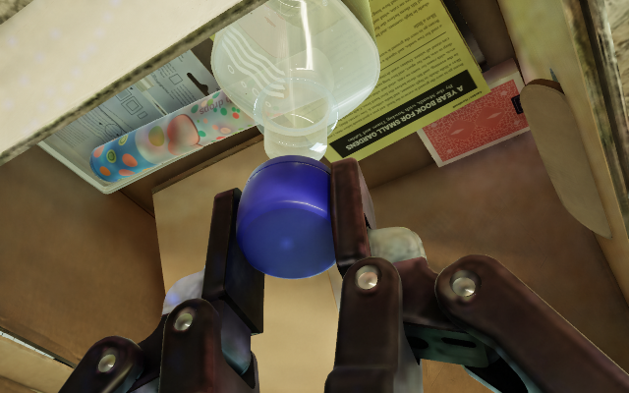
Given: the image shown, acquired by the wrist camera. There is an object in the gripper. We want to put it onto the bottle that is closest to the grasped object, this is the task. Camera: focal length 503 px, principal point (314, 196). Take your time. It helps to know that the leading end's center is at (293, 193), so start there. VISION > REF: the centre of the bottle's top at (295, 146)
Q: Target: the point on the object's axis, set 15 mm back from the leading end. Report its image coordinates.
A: (292, 227)
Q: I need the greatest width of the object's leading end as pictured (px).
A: 97
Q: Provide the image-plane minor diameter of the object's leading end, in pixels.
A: 76
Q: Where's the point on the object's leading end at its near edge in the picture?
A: (294, 152)
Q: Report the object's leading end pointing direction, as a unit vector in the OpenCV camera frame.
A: [0.00, -0.63, 0.78]
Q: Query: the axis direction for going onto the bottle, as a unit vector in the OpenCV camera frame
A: [-0.02, -0.74, 0.68]
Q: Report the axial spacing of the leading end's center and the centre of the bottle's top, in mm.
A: 36
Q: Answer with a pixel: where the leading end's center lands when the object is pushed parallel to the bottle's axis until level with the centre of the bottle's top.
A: (295, 116)
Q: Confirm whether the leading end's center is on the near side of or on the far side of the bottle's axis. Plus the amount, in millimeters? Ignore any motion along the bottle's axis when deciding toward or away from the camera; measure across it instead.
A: 14 mm to the near side
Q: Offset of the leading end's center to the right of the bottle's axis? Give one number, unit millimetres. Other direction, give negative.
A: 0
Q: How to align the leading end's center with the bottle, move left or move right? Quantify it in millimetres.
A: 0 mm
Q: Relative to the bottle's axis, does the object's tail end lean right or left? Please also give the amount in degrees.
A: 1.2° left
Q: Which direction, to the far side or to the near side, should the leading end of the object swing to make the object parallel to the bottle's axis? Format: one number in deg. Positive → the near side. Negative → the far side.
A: 8.5
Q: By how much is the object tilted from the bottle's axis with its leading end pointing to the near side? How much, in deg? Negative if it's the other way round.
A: -8.5
